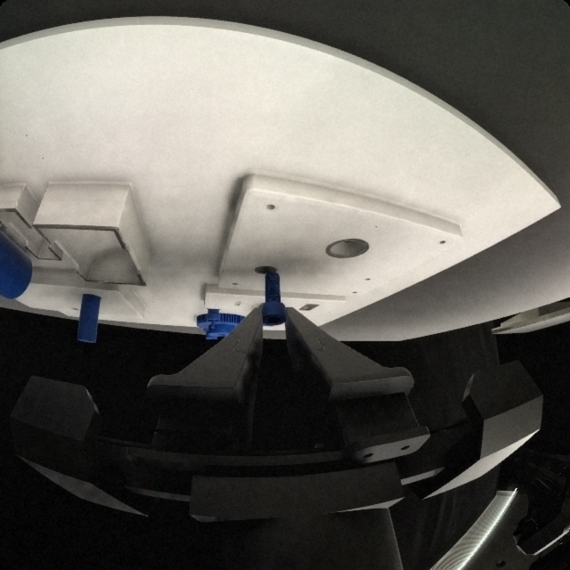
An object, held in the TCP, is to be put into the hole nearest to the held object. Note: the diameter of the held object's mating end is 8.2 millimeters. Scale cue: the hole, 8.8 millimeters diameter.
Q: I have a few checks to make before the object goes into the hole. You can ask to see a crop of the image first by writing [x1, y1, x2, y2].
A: [220, 250, 320, 350]
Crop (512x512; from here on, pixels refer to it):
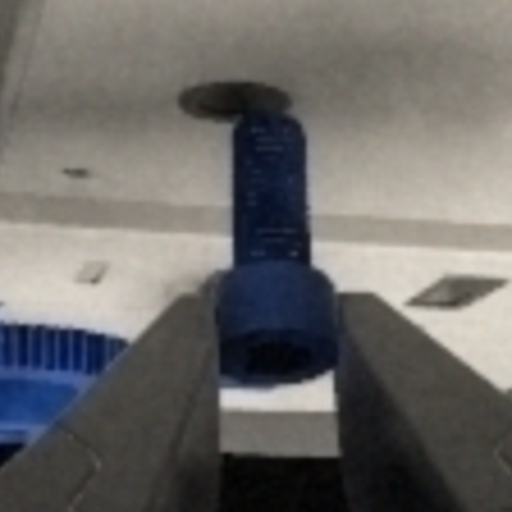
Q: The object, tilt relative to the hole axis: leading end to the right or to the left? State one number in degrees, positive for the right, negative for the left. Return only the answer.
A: -1
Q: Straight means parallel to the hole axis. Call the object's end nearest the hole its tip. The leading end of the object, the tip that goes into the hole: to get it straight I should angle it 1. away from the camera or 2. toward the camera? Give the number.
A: 2
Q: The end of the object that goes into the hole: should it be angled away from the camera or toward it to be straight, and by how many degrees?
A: Toward the camera, 17°
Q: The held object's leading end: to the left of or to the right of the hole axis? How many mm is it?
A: right, 3.7 mm
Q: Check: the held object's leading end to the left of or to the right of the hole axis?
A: right
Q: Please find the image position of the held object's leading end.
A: (268, 132)
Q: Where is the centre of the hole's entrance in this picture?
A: (234, 102)
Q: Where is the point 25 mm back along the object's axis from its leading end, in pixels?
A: (276, 332)
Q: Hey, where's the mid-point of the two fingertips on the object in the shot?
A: (286, 319)
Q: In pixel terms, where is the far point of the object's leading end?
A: (268, 154)
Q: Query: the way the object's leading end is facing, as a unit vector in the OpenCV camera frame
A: [-0.06, -0.82, 0.57]
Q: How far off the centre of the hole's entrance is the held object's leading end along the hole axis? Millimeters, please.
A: 3.5 mm
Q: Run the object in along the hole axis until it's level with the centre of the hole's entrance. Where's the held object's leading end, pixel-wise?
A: (267, 102)
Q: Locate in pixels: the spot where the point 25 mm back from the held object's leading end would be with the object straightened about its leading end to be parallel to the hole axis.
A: (271, 355)
